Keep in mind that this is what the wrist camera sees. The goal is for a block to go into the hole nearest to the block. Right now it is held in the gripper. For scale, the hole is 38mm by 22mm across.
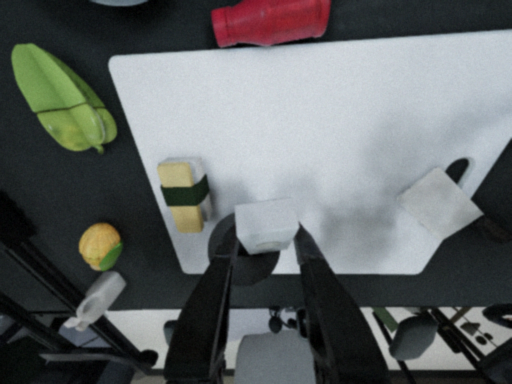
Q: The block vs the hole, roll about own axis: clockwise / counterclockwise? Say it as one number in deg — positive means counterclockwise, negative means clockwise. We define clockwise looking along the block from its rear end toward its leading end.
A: 7.4
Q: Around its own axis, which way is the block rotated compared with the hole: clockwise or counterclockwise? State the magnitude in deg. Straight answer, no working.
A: counterclockwise, 7.4°
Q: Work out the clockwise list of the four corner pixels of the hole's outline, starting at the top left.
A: [225, 233], [262, 233], [263, 256], [223, 256]
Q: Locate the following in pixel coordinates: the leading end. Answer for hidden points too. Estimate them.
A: [266, 241]
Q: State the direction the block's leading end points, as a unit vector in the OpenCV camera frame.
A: [0.07, 0.48, 0.88]
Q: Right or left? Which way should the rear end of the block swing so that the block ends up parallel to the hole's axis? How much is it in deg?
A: right, 0.1°
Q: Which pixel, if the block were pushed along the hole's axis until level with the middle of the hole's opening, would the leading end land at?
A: [266, 242]
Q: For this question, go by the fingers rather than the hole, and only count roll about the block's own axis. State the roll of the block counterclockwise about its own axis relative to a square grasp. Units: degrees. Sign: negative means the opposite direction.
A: 7.5
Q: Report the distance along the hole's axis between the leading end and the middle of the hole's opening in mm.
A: Can't tell exactly when looking along the axis: probably 0 to 18 mm. A side view would help.
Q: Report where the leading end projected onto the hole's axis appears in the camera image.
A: [242, 242]
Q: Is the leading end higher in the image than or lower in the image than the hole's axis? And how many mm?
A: higher, 1.3 mm
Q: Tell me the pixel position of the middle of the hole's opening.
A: [243, 244]
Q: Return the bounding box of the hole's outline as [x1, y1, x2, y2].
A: [223, 233, 263, 256]
